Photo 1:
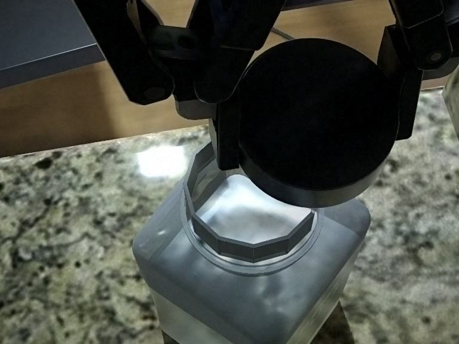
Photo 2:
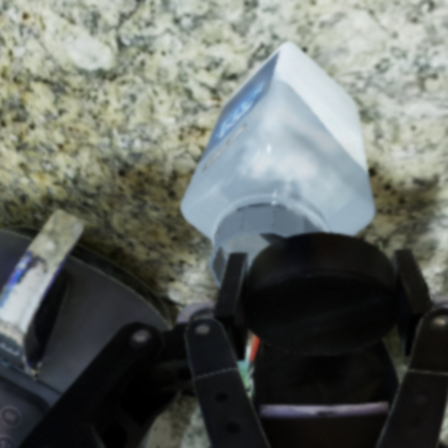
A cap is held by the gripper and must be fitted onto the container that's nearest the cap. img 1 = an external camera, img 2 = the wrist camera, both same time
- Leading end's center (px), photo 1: (310, 134)
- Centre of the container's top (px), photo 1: (252, 182)
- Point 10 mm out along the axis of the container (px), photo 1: (252, 170)
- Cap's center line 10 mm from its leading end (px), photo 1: (313, 121)
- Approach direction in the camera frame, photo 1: [0.02, 0.44, 0.90]
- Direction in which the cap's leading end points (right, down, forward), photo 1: [0.00, 0.37, 0.93]
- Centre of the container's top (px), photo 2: (267, 273)
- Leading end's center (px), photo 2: (321, 280)
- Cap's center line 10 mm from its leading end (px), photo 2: (321, 301)
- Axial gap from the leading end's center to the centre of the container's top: 12.2 mm
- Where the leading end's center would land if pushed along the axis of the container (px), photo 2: (321, 257)
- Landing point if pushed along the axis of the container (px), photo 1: (307, 150)
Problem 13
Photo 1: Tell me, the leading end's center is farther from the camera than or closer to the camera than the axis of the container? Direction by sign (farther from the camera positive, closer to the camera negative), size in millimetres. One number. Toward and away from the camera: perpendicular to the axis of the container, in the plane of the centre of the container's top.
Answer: 15.2
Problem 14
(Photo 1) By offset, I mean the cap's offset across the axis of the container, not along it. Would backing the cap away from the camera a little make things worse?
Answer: Yes
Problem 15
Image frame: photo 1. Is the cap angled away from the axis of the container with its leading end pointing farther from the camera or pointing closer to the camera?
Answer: Farther
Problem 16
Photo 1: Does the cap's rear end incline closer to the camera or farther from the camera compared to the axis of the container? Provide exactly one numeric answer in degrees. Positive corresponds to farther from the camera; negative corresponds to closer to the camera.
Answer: -4.4
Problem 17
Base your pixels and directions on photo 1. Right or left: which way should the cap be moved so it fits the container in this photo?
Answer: left
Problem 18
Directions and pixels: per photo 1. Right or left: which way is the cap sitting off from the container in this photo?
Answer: right
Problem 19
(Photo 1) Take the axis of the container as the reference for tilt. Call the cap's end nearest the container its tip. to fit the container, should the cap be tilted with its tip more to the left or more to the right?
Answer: right
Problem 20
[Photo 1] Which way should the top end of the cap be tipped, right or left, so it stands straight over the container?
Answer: It should be tipped left.
